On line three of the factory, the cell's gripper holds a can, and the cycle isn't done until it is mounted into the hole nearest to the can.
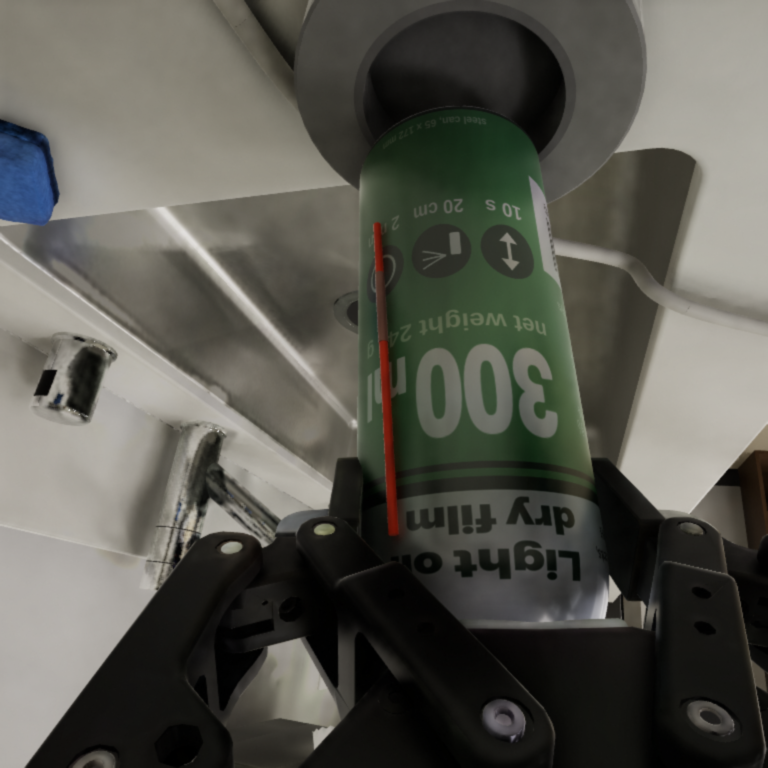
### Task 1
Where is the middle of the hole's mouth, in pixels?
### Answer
(461, 110)
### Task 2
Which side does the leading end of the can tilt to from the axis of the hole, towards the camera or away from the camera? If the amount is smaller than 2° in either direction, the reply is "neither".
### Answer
neither
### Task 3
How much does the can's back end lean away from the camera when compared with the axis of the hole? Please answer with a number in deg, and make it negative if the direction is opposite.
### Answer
-1.5
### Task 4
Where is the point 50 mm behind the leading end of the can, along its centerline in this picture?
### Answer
(456, 288)
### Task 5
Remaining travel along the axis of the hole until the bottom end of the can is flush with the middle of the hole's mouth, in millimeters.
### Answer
5.2 mm
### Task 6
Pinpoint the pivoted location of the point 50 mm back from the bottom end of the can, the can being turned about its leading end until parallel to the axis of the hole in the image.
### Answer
(436, 290)
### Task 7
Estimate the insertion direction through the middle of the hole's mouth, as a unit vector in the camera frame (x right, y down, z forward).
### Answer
[0.12, -0.91, 0.40]
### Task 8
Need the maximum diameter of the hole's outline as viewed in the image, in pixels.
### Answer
203 px
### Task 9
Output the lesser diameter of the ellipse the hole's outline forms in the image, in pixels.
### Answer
171 px
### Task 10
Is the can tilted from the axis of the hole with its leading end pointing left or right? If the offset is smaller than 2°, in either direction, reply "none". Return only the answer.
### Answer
left
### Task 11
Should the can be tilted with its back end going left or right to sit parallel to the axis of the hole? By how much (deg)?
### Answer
left, 7.8°
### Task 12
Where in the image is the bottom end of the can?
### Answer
(447, 177)
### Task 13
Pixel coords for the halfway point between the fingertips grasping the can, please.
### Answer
(466, 479)
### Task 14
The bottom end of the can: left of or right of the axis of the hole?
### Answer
left
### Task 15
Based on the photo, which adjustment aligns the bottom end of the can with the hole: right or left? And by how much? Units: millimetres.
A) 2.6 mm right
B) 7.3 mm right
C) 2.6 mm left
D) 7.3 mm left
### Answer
A
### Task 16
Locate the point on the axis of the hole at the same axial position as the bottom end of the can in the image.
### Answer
(460, 121)
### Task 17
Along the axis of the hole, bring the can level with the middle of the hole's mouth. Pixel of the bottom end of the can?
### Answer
(448, 167)
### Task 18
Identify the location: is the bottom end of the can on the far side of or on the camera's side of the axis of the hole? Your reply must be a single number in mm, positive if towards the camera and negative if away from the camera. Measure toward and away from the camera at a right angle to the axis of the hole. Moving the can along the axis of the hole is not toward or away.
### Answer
-25.4
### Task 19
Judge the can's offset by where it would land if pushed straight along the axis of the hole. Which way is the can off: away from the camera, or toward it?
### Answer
away
